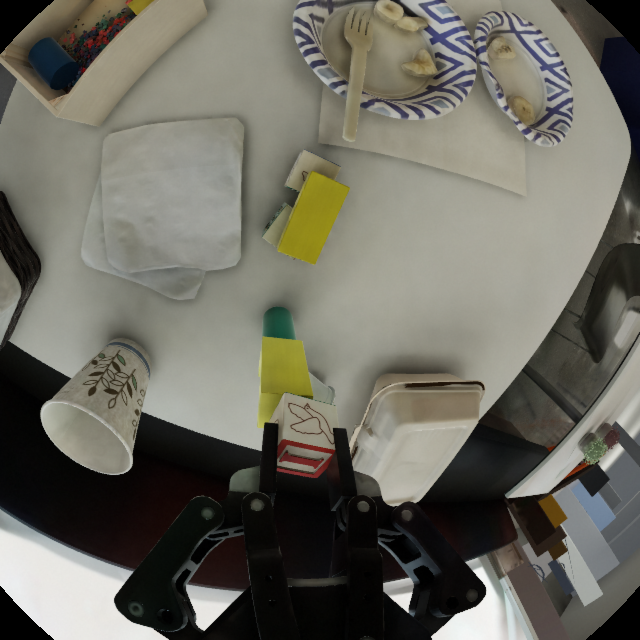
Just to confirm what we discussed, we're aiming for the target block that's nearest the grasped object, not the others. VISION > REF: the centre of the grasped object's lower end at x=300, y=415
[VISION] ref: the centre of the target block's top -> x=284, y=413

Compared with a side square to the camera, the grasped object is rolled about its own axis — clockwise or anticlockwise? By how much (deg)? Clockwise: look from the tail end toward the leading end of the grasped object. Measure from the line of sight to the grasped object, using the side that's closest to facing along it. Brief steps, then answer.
Across its leading end, its midline runs from x=275, y=408 to x=325, y=421
Square to the camera, that would run from x=274, y=415 to x=327, y=415
So it's rolled about 22° clockwise
Final answer: clockwise, 22°
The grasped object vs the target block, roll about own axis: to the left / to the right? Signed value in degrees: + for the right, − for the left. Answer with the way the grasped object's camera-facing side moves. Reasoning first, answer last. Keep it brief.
Across its leading end, its midline runs from x=275, y=408 to x=325, y=421
Matched to the target block, that would run from x=274, y=412 to x=327, y=418
So it's rolled about 12° to the right
Final answer: +12
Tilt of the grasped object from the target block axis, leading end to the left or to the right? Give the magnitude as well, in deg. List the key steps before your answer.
Leading end at x=300, y=415
20 mm back along its center line: x=301, y=445
If it were straight, that would be at x=305, y=443
The difference has a component of 4.4 px to the left
At about 1.98 px/mm, that's 4.4 / 1.98 = 2.2 mm
Its tail end leans asin(2.2 / 20) = 6° that way, so its leading end points to the right
Final answer: right, 6°
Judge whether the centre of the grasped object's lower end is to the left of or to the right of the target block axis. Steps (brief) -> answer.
Leading end at x=300, y=415, target block at x=284, y=413
Gap along the axis ≈ 5.1 mm
Pushed straight on, it lands at x=299, y=409
Its miss has a component of 16.0 px to the right
Scale that way ≈ 1.75 px/mm
Offset = 16.0 / 1.75 = 9.1 mm
Final answer: right
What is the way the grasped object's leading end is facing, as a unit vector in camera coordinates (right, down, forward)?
[-0.05, -0.52, 0.85]
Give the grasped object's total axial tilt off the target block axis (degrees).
8°
